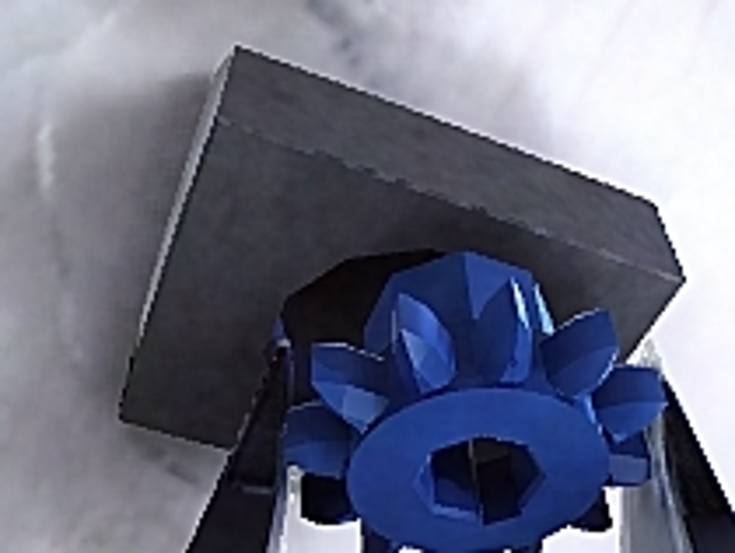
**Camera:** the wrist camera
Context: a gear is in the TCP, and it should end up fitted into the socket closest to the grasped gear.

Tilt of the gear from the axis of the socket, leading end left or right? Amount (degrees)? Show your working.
Leading end at [458, 324]
30 mm back along its center line: [479, 480]
If it were straight, that would be at [478, 479]
The difference has a component of 0.8 px right
At about 7.88 px/mm, that's 0.8 / 7.88 = 0.1 mm
Its back end leans asin(0.1 / 30) = 0° that way
Answer: 0°

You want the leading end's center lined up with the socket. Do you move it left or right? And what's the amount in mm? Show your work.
Leading end at [458, 324], socket at [406, 363]
Gap along the axis ≈ 6.3 mm
Pushed straight in, it lands at [455, 297]
Its miss has a component of 54.2 px right
Scale that way ≈ 6.32 px/mm
Offset = 54.2 / 6.32 = 8.6 mm
Answer: Left, 8.6 mm

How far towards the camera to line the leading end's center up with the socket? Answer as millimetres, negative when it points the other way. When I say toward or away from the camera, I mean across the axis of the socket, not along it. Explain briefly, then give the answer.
Leading end at [458, 324], socket at [406, 363]
Gap along the axis ≈ 6.3 mm
Pushed straight in, it lands at [455, 297]
Its miss has a component of 61.8 px closer to the camera
Scale that way ≈ 4.74 px/mm
Offset = 61.8 / 4.74 = 13.0 mm
Answer: -13.0

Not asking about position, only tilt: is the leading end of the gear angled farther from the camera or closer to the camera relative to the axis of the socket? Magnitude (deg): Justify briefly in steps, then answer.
Leading end at [458, 324]
30 mm back along its center line: [479, 480]
If it were straight, that would be at [478, 479]
The difference has a component of 1.4 px farther from the camera
At about 4.99 px/mm, that's 1.4 / 4.99 = 0.3 mm
Its back end leans asin(0.3 / 30) = 1° that way, so its leading end points closer to the camera
Answer: Closer, 1°

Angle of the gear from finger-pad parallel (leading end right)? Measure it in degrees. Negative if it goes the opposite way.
0

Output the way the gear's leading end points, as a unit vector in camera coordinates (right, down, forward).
[-0.17, -0.63, 0.76]

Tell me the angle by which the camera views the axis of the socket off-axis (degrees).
43°

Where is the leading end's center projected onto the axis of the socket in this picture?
[408, 391]

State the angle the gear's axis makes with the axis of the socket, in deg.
1°
